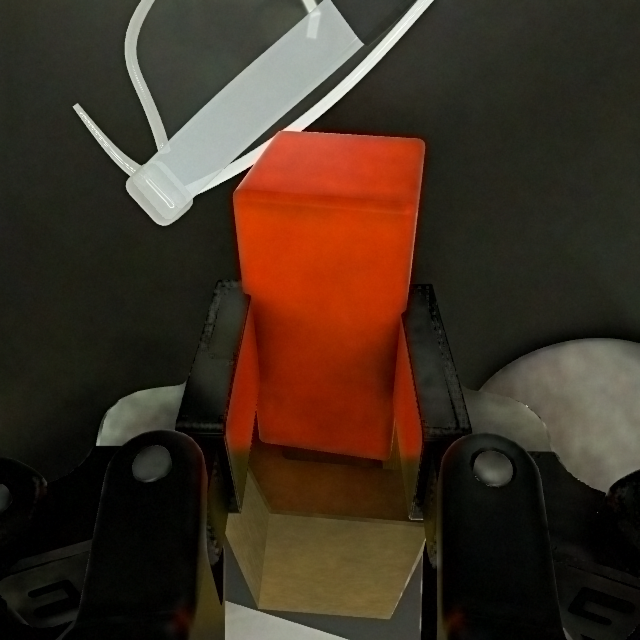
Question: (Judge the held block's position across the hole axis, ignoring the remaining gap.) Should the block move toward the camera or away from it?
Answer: away

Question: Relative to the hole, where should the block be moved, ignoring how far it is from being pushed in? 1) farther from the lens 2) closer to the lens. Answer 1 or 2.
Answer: 1

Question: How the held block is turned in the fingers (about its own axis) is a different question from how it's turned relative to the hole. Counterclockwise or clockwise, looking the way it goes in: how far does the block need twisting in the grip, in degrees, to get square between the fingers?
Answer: counterclockwise, 10 degrees

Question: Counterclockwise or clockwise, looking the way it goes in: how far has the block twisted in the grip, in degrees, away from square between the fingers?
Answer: clockwise, 10 degrees

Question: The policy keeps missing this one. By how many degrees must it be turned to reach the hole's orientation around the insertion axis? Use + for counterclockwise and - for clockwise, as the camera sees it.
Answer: 10°

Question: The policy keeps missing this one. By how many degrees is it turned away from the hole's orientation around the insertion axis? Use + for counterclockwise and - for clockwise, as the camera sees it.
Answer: -10°

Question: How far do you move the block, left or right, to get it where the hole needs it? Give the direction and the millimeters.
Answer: 4 mm right

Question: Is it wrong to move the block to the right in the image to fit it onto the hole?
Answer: No

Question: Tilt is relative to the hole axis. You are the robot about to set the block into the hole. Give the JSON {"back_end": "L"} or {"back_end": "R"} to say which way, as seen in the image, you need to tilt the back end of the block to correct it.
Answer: {"back_end": "R"}

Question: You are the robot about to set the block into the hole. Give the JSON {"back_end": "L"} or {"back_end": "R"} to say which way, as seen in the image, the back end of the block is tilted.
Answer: {"back_end": "L"}
